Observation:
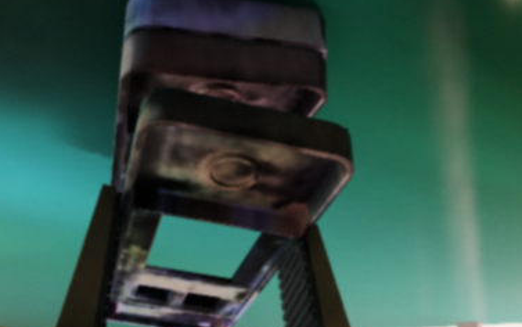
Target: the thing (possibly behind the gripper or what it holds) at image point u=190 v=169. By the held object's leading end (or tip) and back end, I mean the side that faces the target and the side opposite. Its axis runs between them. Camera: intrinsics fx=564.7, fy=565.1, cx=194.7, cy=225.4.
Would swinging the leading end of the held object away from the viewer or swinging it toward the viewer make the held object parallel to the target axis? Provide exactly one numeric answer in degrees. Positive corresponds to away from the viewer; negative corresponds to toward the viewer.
-17

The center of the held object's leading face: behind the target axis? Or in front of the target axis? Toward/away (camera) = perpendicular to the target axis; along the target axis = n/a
in front

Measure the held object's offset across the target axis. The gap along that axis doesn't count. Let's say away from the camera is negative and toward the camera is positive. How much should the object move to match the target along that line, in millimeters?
-4 mm

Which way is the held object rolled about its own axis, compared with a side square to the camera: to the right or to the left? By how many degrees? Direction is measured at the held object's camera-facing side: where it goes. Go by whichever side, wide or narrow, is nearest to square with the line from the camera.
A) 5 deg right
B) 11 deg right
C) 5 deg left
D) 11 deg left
B

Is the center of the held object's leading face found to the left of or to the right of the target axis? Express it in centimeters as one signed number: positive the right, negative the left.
0.3

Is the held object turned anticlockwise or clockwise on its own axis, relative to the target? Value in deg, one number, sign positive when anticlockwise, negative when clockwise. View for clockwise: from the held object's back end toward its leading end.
-2

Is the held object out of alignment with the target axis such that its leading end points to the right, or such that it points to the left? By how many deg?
right, 3 deg

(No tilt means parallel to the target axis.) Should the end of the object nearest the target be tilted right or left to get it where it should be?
left

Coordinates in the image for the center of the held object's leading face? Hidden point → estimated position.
(197, 230)

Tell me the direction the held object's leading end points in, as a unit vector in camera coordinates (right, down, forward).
[0.06, -0.85, 0.53]

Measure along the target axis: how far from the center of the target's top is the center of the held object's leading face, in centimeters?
2.4 cm

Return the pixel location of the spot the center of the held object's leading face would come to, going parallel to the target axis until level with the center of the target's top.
(198, 165)
